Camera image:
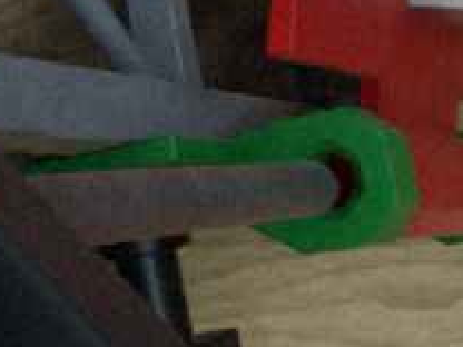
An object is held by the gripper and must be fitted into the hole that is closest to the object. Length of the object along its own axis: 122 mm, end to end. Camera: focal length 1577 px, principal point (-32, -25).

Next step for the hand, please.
Tilt the object's back end 3° toward the top of the picture, pivoting on its leading end. Move the object 0.0006 m toward the top of the picture and 0.0018 m further from the camera. Then slide it straight in.

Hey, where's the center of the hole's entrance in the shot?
(323, 180)

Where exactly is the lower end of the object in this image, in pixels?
(329, 186)

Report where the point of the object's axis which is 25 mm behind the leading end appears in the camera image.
(247, 193)

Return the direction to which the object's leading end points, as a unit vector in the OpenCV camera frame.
[0.52, 0.08, 0.85]

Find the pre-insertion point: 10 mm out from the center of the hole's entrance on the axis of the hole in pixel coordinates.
(293, 179)

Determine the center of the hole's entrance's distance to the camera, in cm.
18.9 cm

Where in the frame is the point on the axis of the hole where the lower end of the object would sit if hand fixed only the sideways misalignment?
(314, 180)

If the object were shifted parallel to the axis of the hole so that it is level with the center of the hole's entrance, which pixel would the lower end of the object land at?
(338, 186)

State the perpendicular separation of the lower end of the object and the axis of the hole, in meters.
0.0018
